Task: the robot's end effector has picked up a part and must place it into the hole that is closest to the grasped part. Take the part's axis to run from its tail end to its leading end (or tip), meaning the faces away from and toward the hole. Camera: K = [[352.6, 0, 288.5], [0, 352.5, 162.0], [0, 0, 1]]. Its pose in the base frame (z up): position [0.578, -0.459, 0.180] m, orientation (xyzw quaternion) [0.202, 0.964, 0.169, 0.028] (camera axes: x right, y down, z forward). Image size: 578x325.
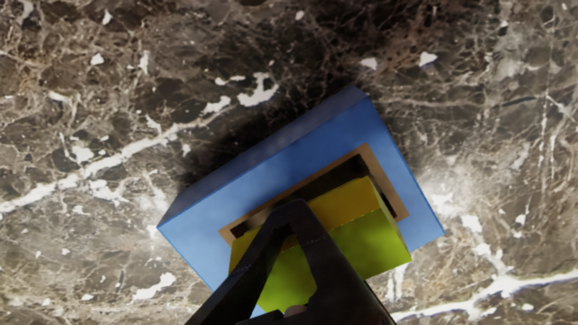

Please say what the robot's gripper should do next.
Swing the part's tail end 14° toward the viewer, pivoting on its leading end. Move the part 3 mm away from the viewer. Then push it straight in.
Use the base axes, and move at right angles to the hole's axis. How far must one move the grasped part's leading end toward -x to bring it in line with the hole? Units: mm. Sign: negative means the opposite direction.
-1
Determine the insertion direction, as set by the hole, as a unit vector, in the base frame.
[0.00, 0.00, -1.00]
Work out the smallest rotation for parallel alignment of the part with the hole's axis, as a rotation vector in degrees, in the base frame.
[13, -4, 0]
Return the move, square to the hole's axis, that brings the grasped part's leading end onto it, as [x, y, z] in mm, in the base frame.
[0.8, 3.1, 0.0]
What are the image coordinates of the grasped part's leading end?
(313, 225)
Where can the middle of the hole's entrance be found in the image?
(313, 223)
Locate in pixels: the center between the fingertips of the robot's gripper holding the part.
(310, 234)
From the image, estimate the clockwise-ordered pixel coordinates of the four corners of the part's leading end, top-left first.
(240, 233), (361, 174), (387, 216), (273, 267)
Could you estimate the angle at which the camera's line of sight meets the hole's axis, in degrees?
30
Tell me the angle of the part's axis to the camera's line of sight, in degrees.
44
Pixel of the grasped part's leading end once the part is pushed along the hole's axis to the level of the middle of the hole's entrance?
(312, 217)
